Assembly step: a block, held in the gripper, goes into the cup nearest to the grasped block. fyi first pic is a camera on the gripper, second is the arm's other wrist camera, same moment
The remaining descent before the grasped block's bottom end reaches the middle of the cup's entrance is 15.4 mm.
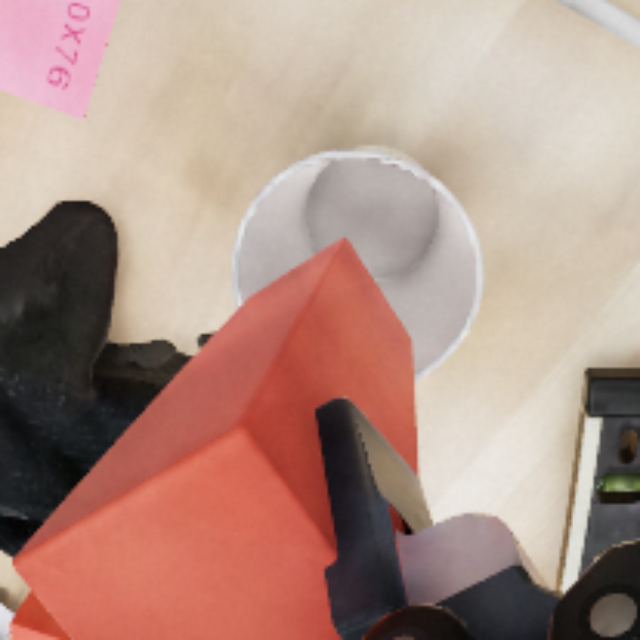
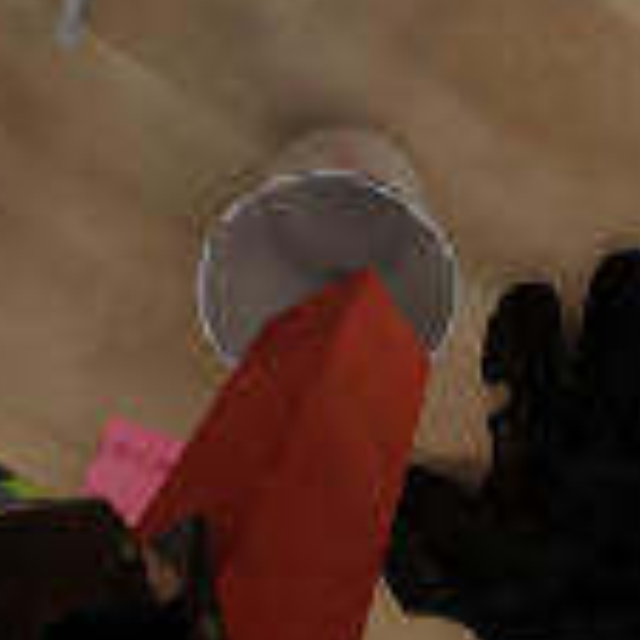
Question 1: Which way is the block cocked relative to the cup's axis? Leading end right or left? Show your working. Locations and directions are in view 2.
Leading end at (348, 341)
50 mm back along its center line: (309, 430)
If it were straight, that would be at (336, 437)
The difference has a component of 27.9 px left
At about 4.1 px/mm, that's 27.9 / 4.1 = 6.8 mm
Its rear end leans asin(6.8 / 50) = 8° that way, so its leading end points right
Answer: right
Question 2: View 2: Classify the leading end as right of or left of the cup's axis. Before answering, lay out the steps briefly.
Leading end at (348, 341), cup at (325, 299)
Gap along the axis ≈ 15.4 mm
Pushed straight in, it lands at (351, 318)
Its miss has a component of 28.5 px right
Scale that way ≈ 3.33 px/mm
Offset = 28.5 / 3.33 = 8.6 mm
Answer: right
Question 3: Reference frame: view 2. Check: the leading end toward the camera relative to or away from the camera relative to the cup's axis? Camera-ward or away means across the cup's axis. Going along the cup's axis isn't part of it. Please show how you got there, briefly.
View 2: leading end at (348, 341), cup at (325, 299)
View 1: leading end at (329, 319), cup at (354, 278)
Let g be the gap along the axis, d the offset away from view 2's camera, and s the offset to the right in view 2
s ≈ 8.5 mm
In view 2 it looks 10.8 mm out along the axis: 0.43 g + 0.9 d - 0.03 s = 10.8
In view 1 it looks -3.9 mm across the axis (right is positive): -0.99 d + 0.12 s = -3.9
Solving: g = 15.3 mm, d = 5.0 mm
Answer: away
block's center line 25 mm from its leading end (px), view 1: (321, 341)
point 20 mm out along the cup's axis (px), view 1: (348, 300)
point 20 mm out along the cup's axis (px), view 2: (320, 329)
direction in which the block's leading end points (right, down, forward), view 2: [0.25, -0.44, 0.86]
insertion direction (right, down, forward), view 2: [0.12, -0.47, 0.87]
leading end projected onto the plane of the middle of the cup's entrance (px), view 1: (335, 302)
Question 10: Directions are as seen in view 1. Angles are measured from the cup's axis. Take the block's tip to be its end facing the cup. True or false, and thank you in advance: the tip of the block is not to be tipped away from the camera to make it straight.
True
